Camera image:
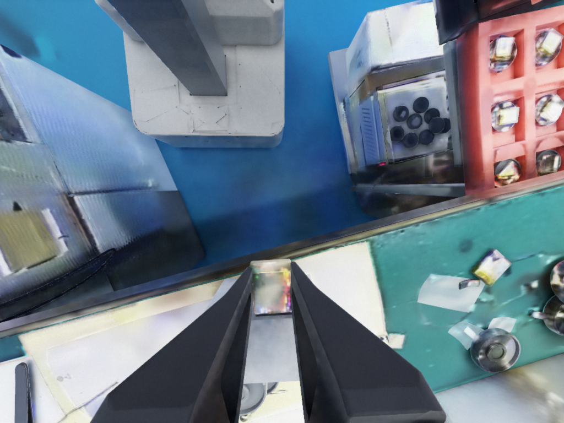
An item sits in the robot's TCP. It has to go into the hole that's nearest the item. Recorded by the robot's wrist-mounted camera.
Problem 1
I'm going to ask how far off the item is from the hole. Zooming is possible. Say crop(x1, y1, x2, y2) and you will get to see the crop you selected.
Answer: crop(230, 240, 340, 350)
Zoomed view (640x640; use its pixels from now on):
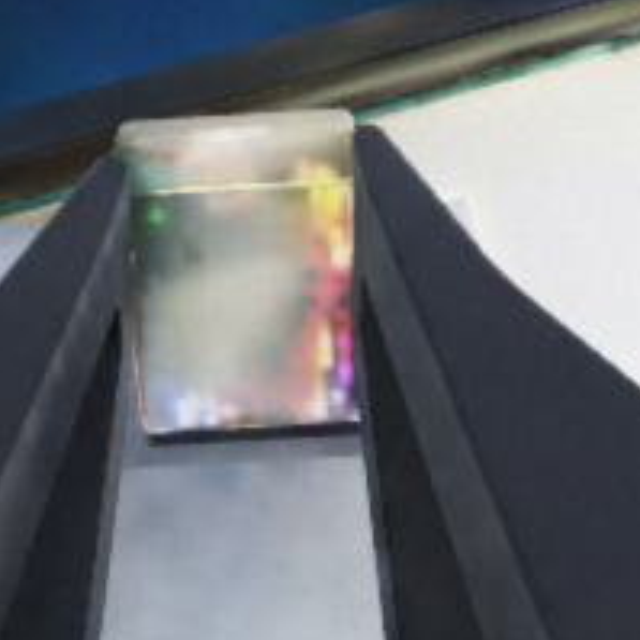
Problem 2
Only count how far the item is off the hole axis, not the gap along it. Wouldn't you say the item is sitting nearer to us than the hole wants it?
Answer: Yes
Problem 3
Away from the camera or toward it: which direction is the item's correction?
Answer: Away from the camera.
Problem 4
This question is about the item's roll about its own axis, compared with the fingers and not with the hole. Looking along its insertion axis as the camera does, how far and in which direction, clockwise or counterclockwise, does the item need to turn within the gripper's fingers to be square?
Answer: It needs to turn 2° counterclockwise in the fingers.
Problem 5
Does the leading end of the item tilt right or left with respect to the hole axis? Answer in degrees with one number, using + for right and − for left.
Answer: 0
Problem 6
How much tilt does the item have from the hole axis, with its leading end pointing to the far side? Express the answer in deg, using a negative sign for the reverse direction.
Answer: +1
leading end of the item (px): (256, 416)
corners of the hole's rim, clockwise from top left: (145, 408), (372, 396), (375, 433), (136, 447)
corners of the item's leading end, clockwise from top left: (146, 407), (366, 394), (369, 424), (140, 438)
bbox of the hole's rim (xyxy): [136, 396, 375, 447]
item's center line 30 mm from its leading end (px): (236, 152)
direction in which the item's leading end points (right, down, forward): [0.06, 0.99, 0.16]
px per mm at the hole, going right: 9.3
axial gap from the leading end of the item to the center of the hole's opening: 1.9 mm
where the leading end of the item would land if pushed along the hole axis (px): (257, 432)
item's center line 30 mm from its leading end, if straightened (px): (235, 149)
